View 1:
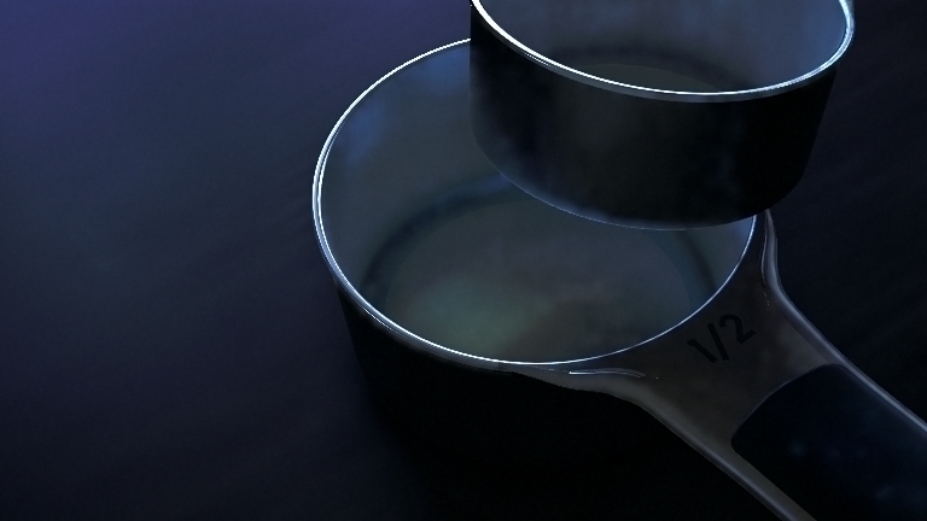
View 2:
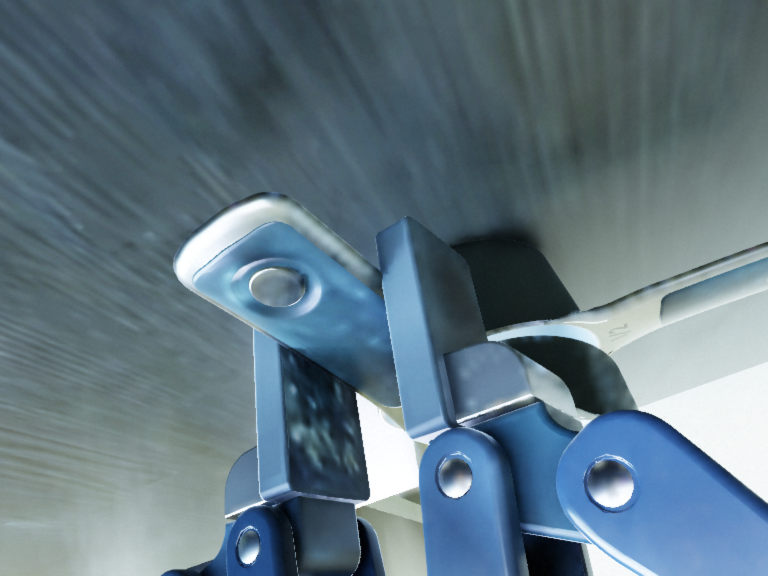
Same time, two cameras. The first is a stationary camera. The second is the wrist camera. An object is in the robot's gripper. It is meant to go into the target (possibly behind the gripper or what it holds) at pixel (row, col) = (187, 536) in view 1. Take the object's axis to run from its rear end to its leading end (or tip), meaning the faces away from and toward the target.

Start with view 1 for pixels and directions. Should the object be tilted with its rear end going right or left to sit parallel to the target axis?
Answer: left
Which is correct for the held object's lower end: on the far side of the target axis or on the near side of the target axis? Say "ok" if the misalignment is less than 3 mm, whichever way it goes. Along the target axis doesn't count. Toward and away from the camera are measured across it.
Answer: ok
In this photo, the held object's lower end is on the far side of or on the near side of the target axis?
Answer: far side
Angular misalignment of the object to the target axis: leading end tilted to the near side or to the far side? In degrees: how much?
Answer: 15° to the near side
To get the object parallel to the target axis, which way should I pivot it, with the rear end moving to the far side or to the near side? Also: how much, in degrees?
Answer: 15° to the near side
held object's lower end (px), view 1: (636, 137)
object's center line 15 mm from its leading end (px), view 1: (650, 55)
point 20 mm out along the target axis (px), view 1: (536, 101)
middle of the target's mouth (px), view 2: (490, 385)
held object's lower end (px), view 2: (520, 391)
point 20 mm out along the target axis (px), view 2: (513, 446)
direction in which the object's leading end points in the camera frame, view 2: [-0.02, -0.72, 0.70]
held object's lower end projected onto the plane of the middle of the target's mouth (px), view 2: (508, 361)
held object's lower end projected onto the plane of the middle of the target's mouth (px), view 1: (634, 180)
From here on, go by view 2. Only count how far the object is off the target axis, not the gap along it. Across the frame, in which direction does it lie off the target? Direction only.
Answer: right
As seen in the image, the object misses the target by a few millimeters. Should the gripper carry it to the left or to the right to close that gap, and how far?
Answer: To the left, 8 mm
